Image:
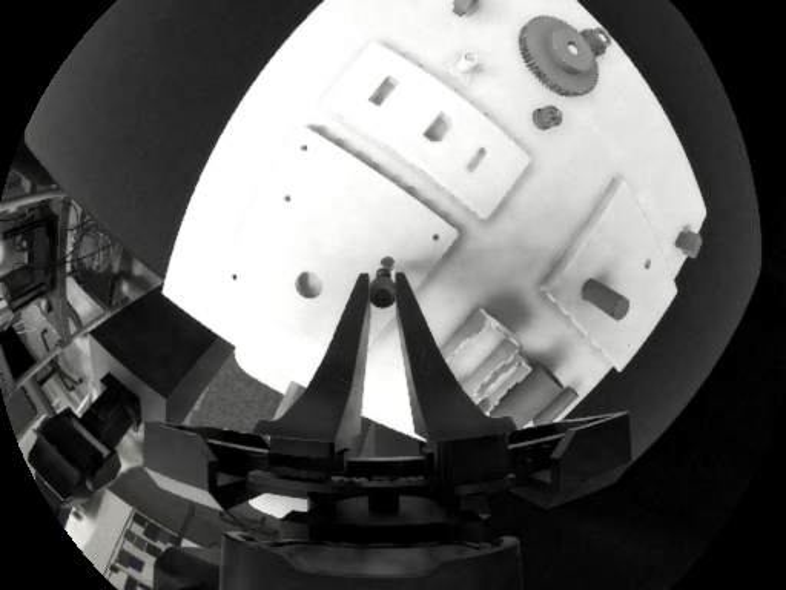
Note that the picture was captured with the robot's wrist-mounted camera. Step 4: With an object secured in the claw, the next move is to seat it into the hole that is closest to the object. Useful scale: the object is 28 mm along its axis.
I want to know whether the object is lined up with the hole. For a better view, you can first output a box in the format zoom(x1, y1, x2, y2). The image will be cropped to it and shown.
zoom(320, 190, 480, 350)
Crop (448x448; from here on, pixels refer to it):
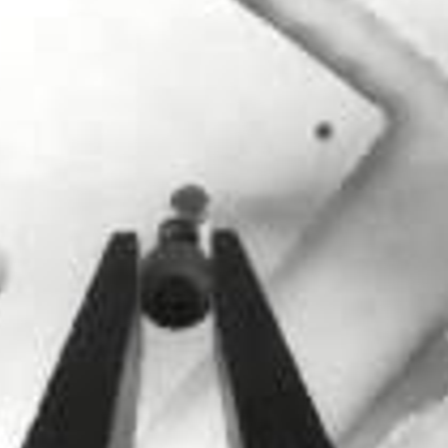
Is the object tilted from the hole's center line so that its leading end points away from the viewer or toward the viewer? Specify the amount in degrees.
2 degrees toward
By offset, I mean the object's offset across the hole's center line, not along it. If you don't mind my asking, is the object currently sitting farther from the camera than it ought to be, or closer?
farther
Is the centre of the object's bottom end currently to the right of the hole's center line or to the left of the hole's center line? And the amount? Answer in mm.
2.8 mm left
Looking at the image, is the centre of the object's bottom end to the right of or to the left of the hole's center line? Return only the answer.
Left
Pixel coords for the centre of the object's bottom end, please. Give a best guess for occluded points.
(178, 234)
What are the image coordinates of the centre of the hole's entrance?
(190, 207)
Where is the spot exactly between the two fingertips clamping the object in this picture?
(167, 245)
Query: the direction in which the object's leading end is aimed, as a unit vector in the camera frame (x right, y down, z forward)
[-0.02, -0.41, 0.91]
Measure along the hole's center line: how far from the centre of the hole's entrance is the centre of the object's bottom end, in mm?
Can't tell exactly from this far: probably 0 to 15 mm. A closer look would settle it.
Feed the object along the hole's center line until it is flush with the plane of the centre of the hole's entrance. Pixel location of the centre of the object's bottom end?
(177, 216)
